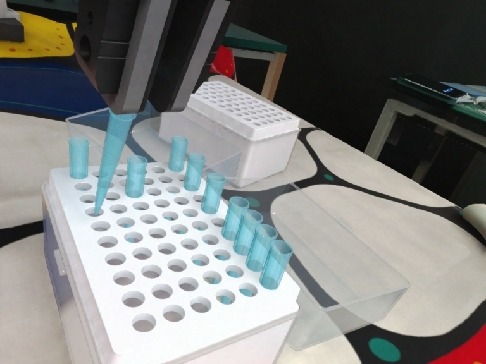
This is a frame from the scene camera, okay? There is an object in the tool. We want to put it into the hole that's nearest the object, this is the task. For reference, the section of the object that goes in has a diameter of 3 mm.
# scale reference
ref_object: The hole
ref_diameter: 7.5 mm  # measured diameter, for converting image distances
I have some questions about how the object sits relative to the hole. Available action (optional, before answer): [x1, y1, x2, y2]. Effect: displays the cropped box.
[20, 130, 140, 250]
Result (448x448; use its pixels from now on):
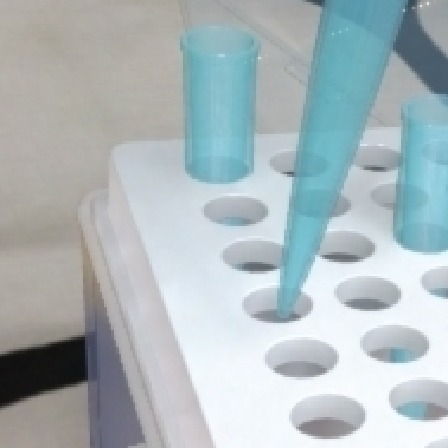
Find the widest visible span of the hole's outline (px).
71
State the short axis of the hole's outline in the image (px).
41
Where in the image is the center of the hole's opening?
(301, 356)
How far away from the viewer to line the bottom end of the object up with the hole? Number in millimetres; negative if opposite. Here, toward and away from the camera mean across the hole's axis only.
1.1
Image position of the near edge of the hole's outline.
(300, 377)
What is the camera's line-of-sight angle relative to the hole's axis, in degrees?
52.1
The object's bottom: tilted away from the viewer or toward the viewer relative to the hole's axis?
away
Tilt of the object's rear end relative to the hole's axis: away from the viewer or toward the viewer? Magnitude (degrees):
14.1° toward
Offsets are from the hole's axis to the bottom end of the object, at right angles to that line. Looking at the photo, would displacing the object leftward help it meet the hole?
No
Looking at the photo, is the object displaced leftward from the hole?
Yes
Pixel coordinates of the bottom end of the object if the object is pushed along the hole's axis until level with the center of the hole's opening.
(280, 361)
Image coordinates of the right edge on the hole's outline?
(337, 356)
